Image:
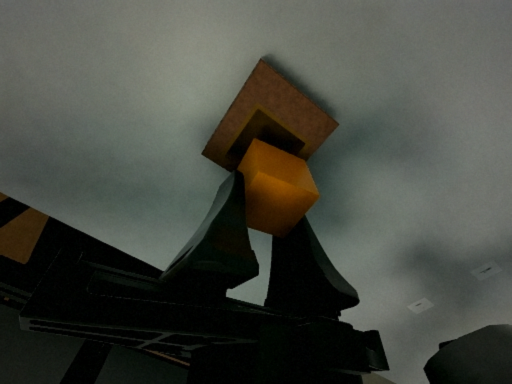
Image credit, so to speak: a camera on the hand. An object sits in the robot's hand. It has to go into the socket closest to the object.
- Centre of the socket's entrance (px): [264, 150]
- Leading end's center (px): [266, 171]
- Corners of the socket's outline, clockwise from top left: [257, 107], [306, 143], [269, 185], [224, 156]
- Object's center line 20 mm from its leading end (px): [269, 188]
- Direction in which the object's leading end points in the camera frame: [-0.06, -0.62, 0.78]
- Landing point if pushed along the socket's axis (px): [266, 169]
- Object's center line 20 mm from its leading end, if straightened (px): [267, 185]

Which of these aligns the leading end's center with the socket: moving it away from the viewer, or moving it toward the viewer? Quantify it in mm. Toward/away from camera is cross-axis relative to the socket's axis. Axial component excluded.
14.6 mm toward

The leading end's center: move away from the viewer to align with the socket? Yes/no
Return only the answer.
No

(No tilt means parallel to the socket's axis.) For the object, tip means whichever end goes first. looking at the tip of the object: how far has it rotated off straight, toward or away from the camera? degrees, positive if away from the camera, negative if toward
-8°

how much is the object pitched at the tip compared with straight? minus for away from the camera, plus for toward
+8°

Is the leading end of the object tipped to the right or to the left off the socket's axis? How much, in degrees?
3° left

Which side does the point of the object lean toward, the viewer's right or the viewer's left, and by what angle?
The viewer's left, 3°

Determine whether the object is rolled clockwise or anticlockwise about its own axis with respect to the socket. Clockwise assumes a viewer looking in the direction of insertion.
Anticlockwise

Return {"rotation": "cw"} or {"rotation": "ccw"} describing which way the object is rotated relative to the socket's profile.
{"rotation": "ccw"}
